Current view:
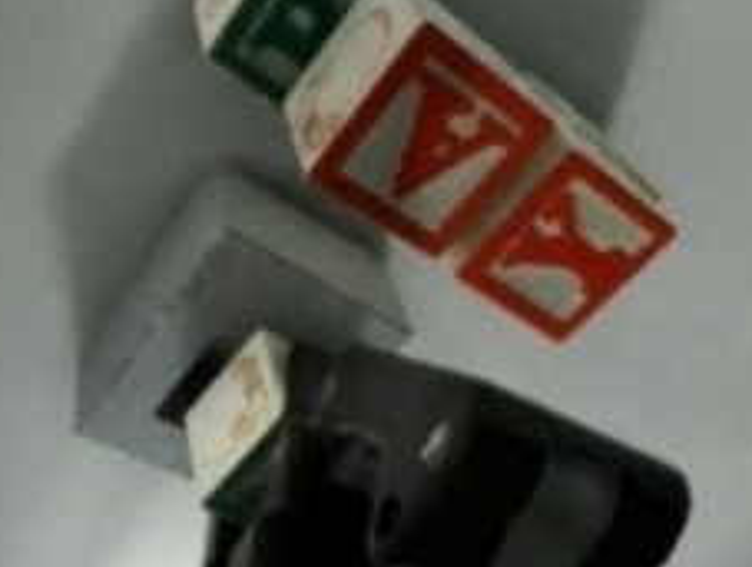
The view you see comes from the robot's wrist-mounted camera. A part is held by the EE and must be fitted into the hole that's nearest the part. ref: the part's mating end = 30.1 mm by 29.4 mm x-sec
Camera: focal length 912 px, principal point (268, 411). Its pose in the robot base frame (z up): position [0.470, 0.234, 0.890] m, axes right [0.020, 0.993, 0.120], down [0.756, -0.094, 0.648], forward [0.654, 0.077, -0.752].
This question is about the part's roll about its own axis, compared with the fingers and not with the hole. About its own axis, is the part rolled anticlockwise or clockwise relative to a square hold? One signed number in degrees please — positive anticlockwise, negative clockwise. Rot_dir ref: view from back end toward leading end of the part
-11

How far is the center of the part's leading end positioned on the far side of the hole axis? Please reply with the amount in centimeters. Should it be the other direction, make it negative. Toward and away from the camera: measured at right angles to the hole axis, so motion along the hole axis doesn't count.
-0.07

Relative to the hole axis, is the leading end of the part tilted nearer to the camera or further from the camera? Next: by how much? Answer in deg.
2° further

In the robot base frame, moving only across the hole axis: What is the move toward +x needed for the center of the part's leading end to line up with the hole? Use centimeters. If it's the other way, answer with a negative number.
0.13

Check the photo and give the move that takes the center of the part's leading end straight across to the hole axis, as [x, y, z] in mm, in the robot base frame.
[1.3, -6.0, 0.0]

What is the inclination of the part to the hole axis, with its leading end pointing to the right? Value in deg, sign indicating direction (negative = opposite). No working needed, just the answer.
-4

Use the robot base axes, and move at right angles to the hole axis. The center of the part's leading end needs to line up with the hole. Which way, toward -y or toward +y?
-y

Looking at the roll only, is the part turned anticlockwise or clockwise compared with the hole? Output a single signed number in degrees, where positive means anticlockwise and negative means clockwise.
-3

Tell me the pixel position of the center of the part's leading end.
(271, 398)

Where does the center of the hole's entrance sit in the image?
(244, 397)

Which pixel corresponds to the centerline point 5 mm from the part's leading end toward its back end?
(275, 411)

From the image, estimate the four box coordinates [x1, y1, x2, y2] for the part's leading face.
[182, 324, 358, 463]

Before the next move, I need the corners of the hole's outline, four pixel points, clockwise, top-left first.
(225, 321), (338, 379), (260, 464), (151, 415)

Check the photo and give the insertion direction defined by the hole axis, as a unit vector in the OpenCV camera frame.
[-0.12, -0.65, 0.75]

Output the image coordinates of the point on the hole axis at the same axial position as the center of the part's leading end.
(245, 405)

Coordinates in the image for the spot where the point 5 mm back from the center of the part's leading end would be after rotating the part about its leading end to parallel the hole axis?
(273, 412)
